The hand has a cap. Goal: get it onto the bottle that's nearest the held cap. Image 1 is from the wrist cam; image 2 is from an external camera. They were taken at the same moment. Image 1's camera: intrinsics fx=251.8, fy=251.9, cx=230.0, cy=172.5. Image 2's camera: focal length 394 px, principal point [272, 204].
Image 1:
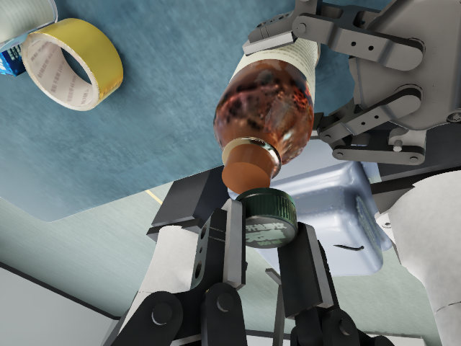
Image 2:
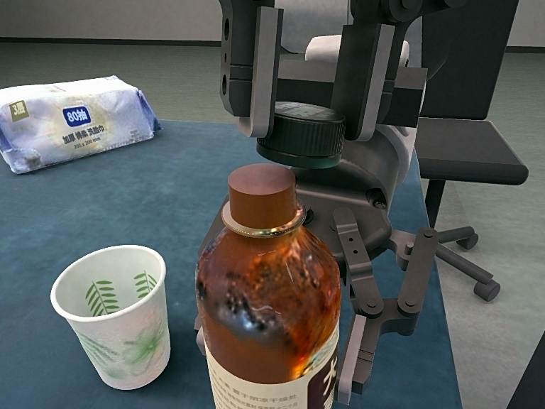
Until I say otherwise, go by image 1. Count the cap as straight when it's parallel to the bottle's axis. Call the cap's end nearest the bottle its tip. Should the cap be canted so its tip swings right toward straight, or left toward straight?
Right

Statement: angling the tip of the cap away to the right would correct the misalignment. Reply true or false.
true

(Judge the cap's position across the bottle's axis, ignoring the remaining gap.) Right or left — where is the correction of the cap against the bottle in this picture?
Left

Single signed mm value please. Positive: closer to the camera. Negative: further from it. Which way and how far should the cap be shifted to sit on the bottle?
6.8

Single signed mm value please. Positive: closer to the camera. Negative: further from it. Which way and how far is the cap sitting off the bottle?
-6.8
